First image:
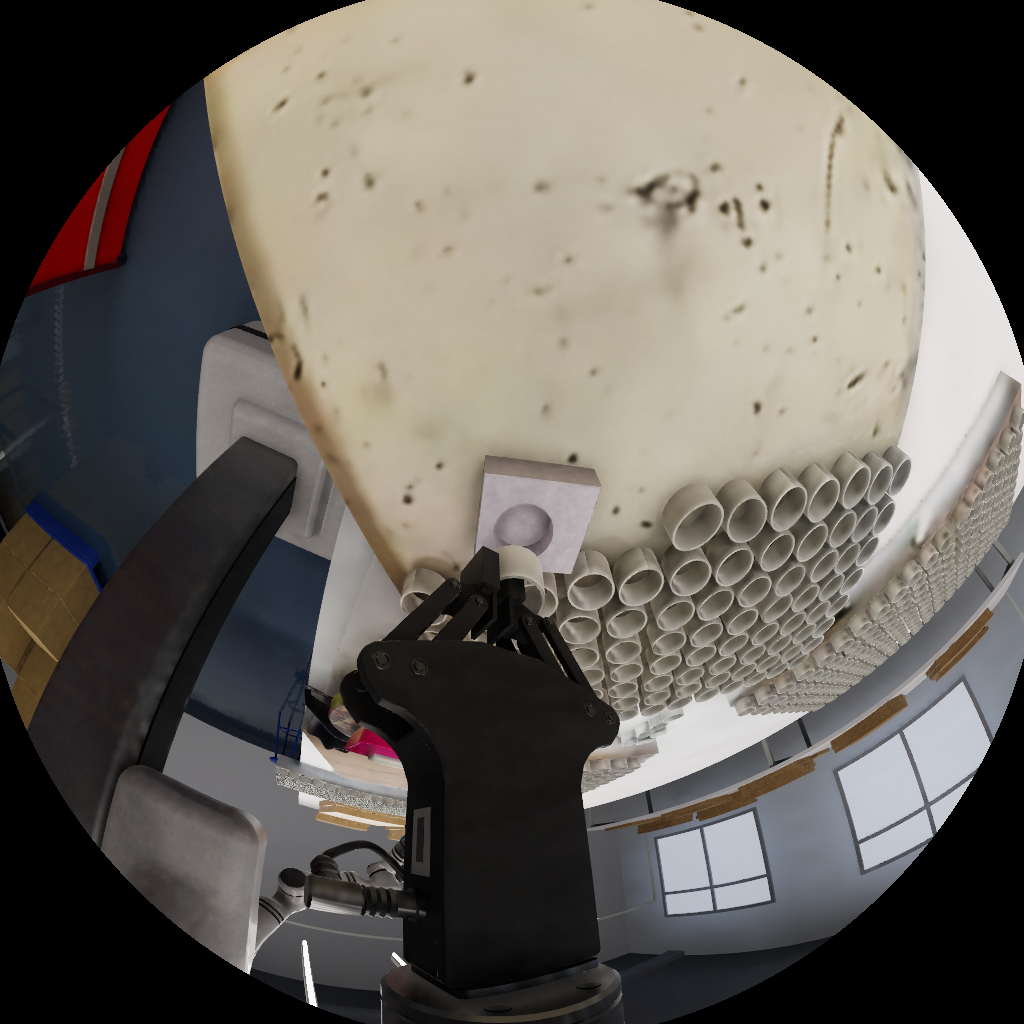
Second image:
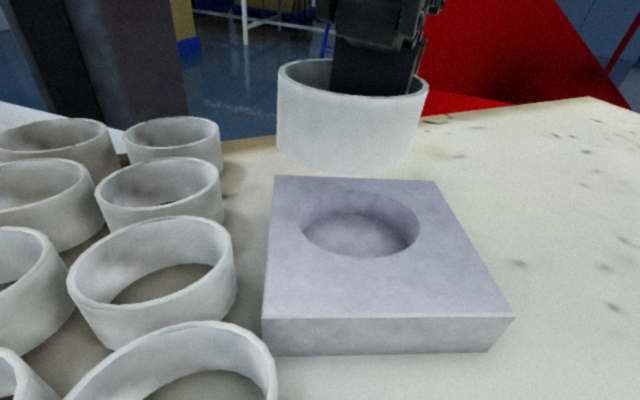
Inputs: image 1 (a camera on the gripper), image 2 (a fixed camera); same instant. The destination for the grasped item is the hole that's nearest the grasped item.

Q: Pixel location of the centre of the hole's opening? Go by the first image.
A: (523, 533)
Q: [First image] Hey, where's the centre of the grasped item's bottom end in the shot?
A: (510, 573)
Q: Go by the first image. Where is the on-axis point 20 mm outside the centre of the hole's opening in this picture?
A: (525, 563)
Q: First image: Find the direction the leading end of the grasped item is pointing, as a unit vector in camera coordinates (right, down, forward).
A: [-0.03, -0.59, 0.81]
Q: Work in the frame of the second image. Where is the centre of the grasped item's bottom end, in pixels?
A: (343, 146)
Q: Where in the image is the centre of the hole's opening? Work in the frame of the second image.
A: (359, 219)
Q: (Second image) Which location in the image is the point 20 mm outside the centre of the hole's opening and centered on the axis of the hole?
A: (372, 159)
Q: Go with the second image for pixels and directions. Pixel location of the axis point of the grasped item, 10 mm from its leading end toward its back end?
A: (349, 109)
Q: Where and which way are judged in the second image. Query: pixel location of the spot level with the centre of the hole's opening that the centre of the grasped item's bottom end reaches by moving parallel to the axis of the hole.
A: (334, 206)
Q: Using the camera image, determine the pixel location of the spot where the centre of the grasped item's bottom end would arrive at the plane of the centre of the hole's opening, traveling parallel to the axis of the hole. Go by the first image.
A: (509, 543)
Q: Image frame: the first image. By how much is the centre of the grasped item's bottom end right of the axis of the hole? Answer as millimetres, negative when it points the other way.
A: -6.7
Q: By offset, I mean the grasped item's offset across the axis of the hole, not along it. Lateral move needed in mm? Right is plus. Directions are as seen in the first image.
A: 6.7 mm
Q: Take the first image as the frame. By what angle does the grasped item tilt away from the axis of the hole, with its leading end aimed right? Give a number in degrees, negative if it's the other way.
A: 0
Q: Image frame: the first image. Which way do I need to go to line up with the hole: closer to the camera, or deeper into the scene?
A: Closer to the camera.
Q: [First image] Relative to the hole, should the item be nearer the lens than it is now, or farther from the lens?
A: Nearer
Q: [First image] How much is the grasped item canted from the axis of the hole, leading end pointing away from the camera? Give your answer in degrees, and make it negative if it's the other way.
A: 1
